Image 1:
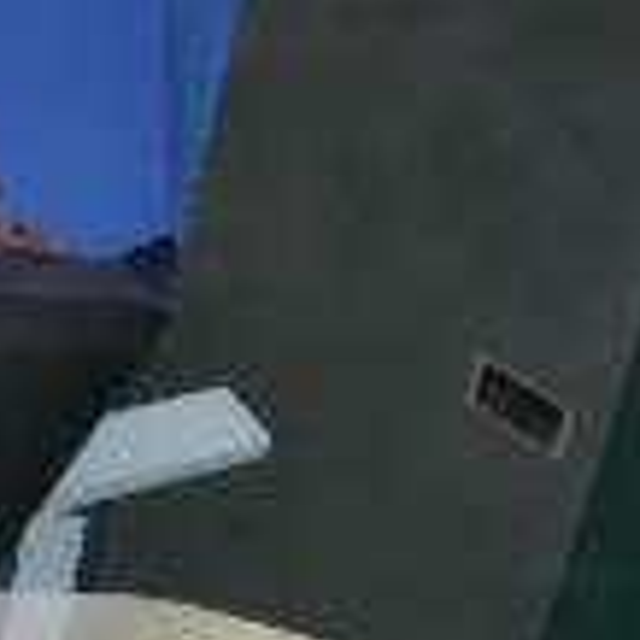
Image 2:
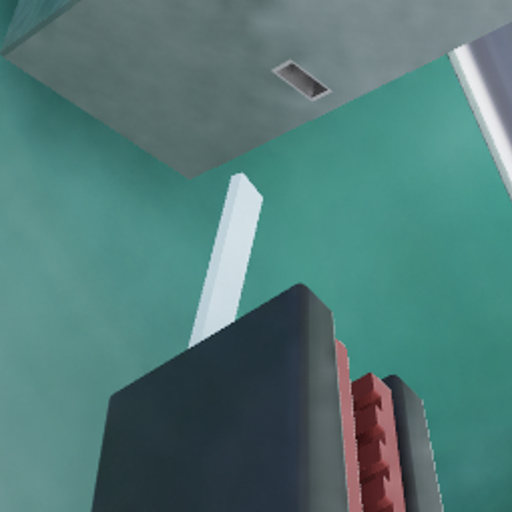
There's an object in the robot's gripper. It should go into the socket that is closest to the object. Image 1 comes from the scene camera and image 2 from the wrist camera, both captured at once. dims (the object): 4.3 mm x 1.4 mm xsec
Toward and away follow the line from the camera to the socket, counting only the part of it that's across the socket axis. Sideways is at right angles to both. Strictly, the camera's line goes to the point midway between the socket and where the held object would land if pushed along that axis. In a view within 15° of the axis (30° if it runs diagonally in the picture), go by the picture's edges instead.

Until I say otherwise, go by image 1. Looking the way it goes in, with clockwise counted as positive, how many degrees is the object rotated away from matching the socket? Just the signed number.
+15
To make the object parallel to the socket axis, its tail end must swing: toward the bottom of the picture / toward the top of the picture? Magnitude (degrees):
down, 10°
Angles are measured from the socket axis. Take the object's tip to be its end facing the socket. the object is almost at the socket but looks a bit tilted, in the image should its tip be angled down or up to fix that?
its tip should be angled up.
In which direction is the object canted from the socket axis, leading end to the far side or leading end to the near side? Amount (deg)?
far side, 6°
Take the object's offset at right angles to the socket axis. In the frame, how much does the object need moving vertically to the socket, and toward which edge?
7.5 mm, toward the bottom edge
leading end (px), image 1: [242, 422]
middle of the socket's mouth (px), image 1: [519, 407]
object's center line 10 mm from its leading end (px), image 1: [129, 450]
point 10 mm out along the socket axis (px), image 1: [423, 467]
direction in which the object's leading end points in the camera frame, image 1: [0.61, -0.21, 0.77]
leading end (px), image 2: [247, 186]
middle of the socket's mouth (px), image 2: [301, 81]
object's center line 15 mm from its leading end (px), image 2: [222, 289]
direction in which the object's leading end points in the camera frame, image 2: [0.16, -0.79, 0.59]
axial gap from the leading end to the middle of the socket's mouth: 20.9 mm
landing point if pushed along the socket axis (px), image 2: [287, 39]
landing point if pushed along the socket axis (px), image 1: [453, 299]
